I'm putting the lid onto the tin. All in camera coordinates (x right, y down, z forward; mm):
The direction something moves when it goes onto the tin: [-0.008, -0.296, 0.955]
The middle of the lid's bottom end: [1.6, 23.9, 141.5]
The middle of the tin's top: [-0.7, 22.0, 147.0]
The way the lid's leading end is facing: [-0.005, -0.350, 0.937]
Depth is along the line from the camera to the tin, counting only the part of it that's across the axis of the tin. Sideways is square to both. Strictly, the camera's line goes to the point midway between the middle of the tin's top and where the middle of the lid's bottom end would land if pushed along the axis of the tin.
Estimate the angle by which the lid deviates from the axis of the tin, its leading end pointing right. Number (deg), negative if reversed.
0
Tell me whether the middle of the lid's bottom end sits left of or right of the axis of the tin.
Right
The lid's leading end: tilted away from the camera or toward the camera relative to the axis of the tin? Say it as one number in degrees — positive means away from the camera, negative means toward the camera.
-3
